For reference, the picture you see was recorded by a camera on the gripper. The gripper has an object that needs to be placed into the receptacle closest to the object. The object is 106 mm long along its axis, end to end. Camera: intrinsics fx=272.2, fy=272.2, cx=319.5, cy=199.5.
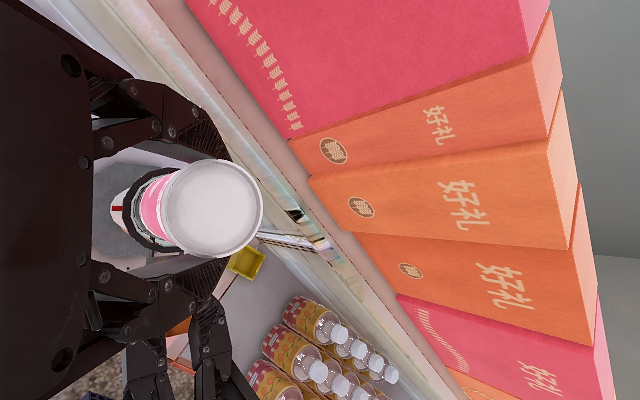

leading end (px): (178, 207)
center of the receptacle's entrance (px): (174, 210)
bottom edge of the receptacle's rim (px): (174, 246)
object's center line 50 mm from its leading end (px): (193, 207)
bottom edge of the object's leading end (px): (177, 240)
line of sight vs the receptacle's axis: 12°

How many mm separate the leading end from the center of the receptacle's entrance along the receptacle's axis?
Hard to tell when looking along the axis: probably 0 to 13 mm. A look from the side would help.
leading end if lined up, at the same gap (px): (174, 210)
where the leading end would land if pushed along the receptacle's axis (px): (178, 207)

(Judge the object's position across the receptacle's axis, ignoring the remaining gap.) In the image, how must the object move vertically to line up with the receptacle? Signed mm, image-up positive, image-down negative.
-2 mm

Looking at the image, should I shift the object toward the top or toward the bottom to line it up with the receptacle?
Shift it toward the bottom of the image.

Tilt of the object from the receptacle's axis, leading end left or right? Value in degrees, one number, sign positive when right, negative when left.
1

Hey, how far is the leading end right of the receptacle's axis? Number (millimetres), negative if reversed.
3
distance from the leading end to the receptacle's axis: 4 mm
